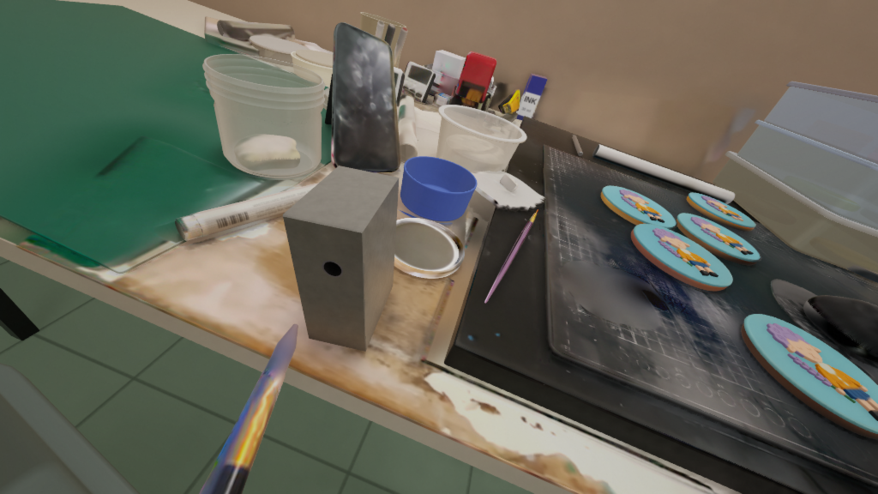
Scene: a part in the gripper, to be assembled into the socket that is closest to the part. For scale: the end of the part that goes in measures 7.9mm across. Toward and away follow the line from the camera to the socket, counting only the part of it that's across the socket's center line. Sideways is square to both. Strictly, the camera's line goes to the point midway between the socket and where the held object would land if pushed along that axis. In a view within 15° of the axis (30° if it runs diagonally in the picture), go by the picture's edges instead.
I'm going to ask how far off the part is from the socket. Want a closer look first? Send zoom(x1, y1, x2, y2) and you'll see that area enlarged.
zoom(190, 250, 380, 440)
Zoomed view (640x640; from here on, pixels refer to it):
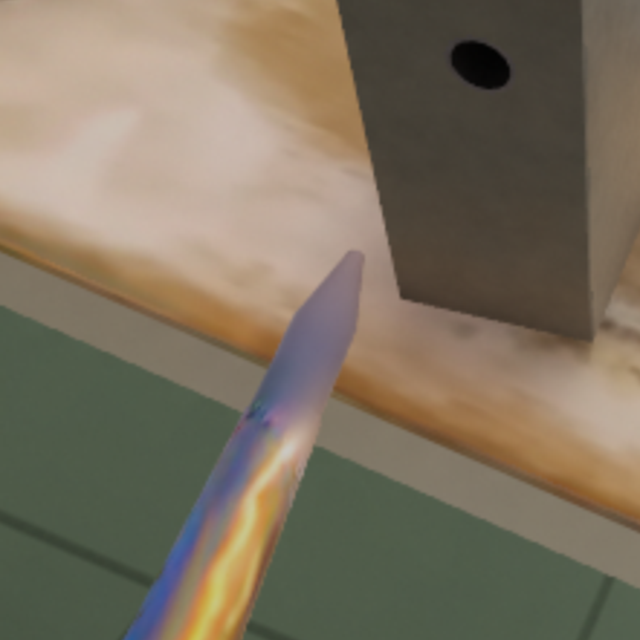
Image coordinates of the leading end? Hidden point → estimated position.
(355, 255)
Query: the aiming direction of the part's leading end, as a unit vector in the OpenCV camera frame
[-0.06, -0.55, 0.83]
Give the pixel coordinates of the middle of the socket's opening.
(480, 65)
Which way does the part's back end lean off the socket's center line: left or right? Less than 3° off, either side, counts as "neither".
Right
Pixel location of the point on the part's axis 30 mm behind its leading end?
(247, 498)
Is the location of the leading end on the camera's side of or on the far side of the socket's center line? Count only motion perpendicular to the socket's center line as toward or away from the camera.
Far side
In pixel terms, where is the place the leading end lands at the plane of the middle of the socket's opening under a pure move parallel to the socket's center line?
(463, 97)
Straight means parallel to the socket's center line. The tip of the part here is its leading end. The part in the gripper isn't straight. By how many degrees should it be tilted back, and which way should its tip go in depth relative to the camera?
10°, tip toward the camera
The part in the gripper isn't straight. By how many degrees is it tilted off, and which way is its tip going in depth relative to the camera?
10°, tip away from the camera
